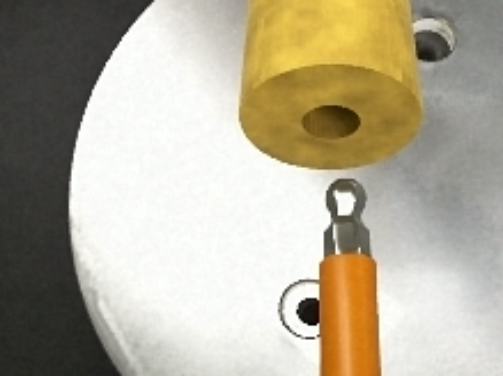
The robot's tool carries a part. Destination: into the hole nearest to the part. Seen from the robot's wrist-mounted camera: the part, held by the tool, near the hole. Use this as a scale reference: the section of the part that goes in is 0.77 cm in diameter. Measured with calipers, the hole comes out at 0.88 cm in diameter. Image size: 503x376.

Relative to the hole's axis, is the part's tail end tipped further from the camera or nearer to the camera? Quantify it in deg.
Further, 5°

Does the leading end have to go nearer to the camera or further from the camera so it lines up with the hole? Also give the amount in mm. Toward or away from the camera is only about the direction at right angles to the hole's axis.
Nearer, 0.4 mm
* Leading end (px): [345, 183]
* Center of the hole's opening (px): [331, 122]
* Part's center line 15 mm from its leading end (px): [348, 284]
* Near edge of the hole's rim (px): [330, 105]
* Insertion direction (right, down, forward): [-0.03, -0.80, 0.60]
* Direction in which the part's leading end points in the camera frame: [-0.03, -0.85, 0.53]
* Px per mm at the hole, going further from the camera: 3.9
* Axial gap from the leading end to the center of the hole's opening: 10.3 mm
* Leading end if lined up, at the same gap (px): [332, 182]
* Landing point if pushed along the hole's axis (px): [343, 124]
